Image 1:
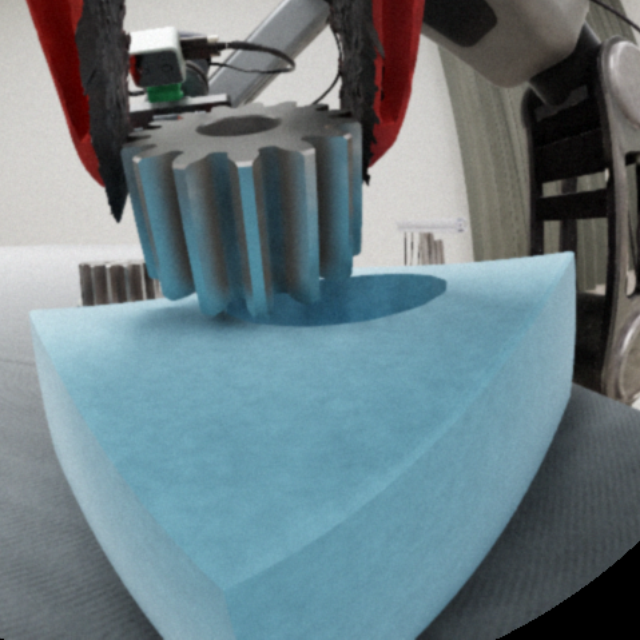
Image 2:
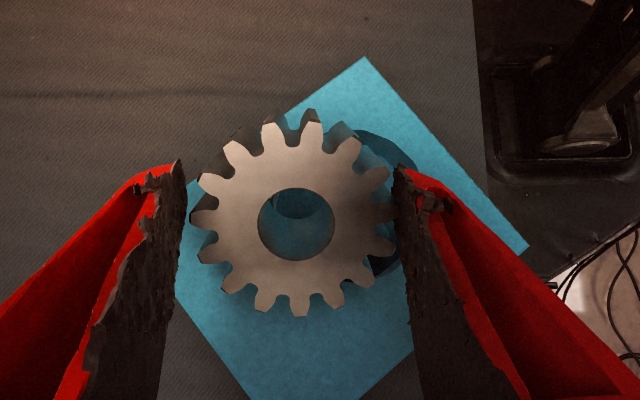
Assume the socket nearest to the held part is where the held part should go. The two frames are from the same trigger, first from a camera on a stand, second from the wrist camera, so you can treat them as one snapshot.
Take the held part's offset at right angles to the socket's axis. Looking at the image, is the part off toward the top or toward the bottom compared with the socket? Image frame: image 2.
It's off toward the top of the image.
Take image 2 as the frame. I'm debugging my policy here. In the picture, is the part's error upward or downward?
Upward
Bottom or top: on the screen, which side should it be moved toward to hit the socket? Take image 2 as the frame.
bottom
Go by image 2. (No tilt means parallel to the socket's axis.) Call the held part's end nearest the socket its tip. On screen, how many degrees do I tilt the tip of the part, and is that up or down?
28°, down
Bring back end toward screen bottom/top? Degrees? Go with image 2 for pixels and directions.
Toward screen top, 28°
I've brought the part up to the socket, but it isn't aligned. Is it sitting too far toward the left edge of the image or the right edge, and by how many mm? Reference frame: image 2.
The left edge, 15.6 mm
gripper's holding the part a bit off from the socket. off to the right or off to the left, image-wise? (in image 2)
to the left
